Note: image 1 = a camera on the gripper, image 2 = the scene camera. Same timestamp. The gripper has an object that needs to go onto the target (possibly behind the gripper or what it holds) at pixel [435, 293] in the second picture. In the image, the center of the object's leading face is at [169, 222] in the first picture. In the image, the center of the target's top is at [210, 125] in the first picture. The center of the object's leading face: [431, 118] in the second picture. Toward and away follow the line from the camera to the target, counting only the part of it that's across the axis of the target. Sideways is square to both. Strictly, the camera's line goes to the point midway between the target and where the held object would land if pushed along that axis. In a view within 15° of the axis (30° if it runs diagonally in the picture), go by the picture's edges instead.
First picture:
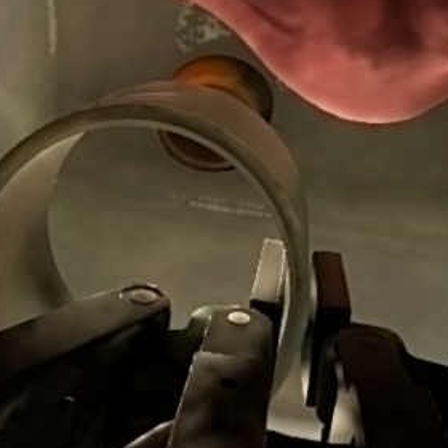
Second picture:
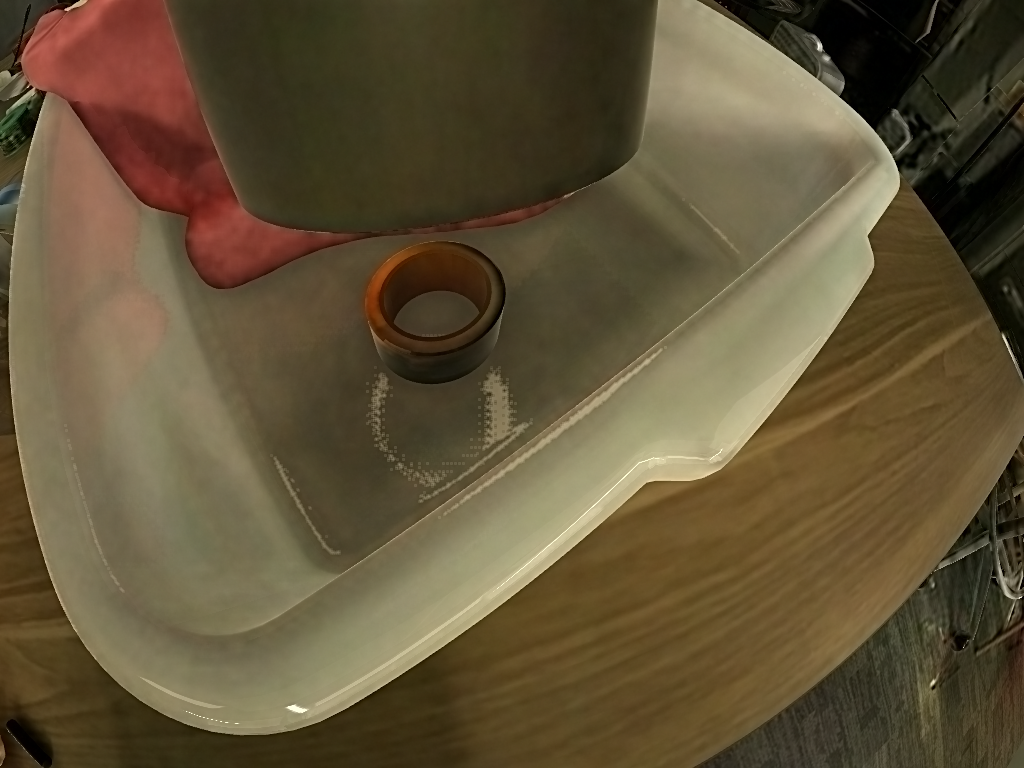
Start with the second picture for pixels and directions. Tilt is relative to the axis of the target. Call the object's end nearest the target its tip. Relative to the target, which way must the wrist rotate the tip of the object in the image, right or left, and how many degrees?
Left, 7 degrees
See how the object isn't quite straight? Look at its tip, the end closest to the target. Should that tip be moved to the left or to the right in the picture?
Left
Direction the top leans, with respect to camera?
Away from the camera.
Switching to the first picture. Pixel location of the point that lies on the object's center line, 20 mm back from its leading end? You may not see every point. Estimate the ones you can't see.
[154, 247]
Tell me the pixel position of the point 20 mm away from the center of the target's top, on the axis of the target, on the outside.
[200, 148]
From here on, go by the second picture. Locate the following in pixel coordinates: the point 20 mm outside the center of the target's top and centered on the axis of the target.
[434, 254]
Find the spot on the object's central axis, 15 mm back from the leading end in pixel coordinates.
[422, 52]
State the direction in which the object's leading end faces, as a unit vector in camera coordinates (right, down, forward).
[0.04, 0.58, 0.82]
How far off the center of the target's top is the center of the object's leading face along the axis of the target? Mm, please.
66.9 mm
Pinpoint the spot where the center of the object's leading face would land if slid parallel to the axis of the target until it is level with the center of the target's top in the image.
[435, 294]
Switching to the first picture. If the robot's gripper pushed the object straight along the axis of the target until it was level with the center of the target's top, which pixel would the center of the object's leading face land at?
[209, 125]
